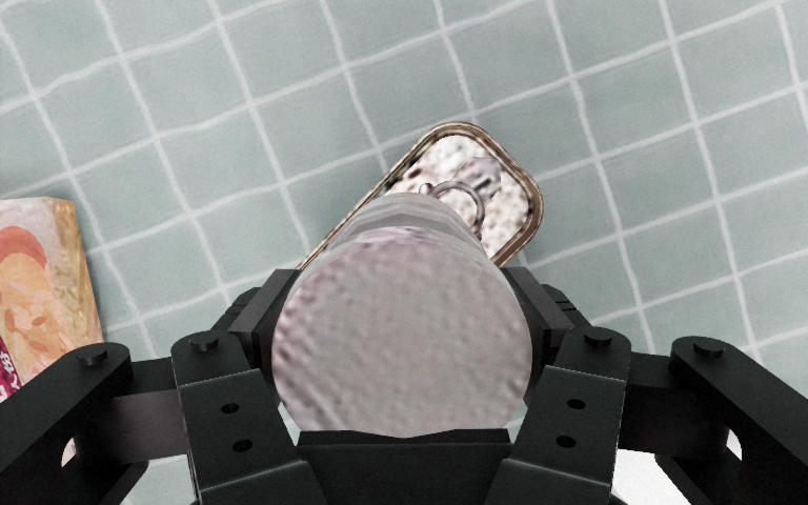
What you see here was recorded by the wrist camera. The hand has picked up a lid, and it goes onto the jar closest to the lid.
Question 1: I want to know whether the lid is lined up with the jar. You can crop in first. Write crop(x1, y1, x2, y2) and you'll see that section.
crop(90, 90, 500, 500)
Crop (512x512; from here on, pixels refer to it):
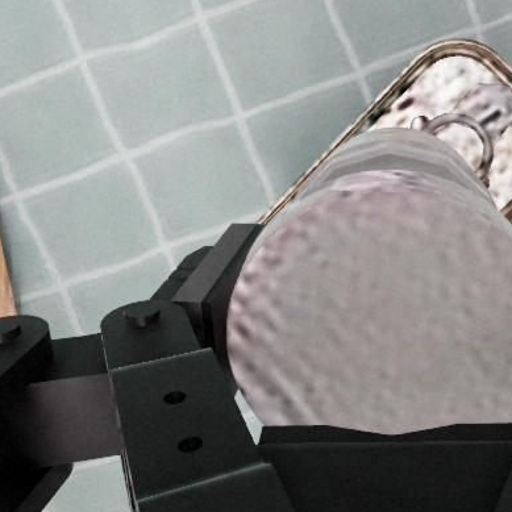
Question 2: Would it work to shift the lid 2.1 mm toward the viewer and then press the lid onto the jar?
Not yet. Swing the lid's back end 2° to the left and 8° toward the viewer, pivoting on its leading end. Then make that move, and slide it straight on.
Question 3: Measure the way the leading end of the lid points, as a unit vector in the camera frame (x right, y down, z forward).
[-0.01, -0.34, 0.94]
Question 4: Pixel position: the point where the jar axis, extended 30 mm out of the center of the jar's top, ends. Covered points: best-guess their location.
(389, 307)
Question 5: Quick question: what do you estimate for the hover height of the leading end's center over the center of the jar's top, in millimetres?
27.5 mm
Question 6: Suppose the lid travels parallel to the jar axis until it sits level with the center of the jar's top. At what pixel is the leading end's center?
(392, 269)
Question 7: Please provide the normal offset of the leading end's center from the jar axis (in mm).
2.1 mm
